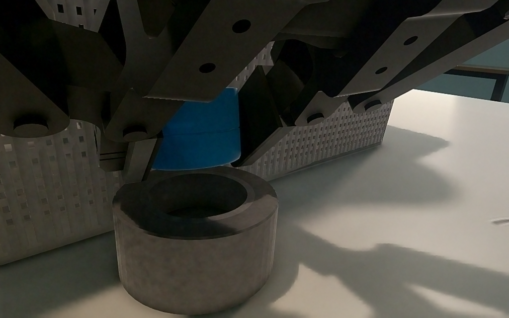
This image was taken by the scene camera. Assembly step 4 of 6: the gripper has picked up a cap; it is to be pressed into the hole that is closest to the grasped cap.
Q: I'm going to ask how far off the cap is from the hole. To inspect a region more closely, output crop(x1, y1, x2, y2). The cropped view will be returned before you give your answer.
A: crop(100, 60, 310, 270)
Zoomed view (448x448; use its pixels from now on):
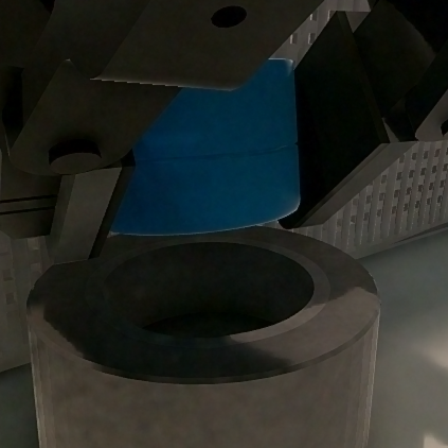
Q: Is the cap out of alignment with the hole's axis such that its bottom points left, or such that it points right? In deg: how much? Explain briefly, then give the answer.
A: Bottom at (202, 217)
20 mm back along its center line: (190, 93)
If it were straight, that would be at (202, 96)
The difference has a component of 11.9 px left
At about 6.47 px/mm, that's 11.9 / 6.47 = 1.8 mm
Its top leans asin(1.8 / 20) = 5° that way, so its bottom points right
=> 5 degrees right
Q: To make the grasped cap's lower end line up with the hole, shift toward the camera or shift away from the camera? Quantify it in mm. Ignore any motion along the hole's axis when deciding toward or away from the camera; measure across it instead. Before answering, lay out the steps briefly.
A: Bottom at (202, 217), hole at (210, 283)
Gap along the axis ≈ 10.5 mm
Pushed straight in, it lands at (202, 274)
Its miss has a component of 8.4 px away from the camera
Scale that way ≈ 2.6 px/mm
Offset = 8.4 / 2.6 = 3.2 mm
=> 3.2 mm toward
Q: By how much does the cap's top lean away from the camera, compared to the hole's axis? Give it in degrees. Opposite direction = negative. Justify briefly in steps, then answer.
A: If it were straight, the cap would be seen about 69° from end-on
It's seen about 81° from end-on
Its top leans 81 - 69 = 12° away from the camera, so its bottom points toward the camera
=> 12
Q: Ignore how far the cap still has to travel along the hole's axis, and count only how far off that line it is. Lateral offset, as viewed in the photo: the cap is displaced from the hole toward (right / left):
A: Left
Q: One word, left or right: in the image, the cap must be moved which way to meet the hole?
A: right
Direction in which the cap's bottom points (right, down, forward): [0.06, 0.98, 0.17]
